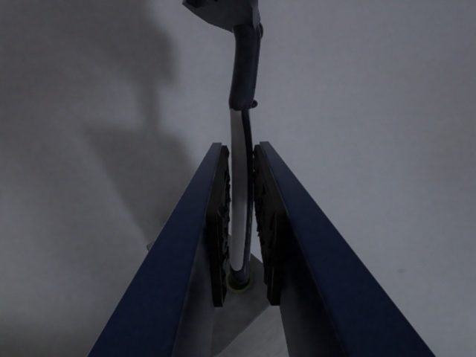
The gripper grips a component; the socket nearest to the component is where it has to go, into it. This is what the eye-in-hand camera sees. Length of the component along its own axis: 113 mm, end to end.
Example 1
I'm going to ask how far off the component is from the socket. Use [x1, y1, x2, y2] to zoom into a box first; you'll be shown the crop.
[160, 220, 280, 340]
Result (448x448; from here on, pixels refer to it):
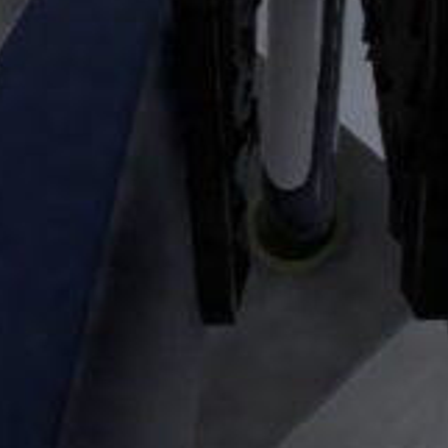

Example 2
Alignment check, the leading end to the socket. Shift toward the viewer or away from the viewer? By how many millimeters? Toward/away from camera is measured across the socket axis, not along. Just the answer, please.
away, 2.9 mm

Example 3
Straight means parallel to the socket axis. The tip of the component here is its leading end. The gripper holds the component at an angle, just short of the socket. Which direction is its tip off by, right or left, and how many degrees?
Left, 15 degrees
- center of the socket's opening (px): [295, 219]
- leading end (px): [299, 216]
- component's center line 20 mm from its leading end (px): [300, 97]
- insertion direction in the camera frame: [0.25, 0.85, 0.46]
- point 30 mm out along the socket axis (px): [232, 59]
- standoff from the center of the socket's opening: 3.7 mm
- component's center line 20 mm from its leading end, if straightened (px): [258, 109]
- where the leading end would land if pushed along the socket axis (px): [306, 233]
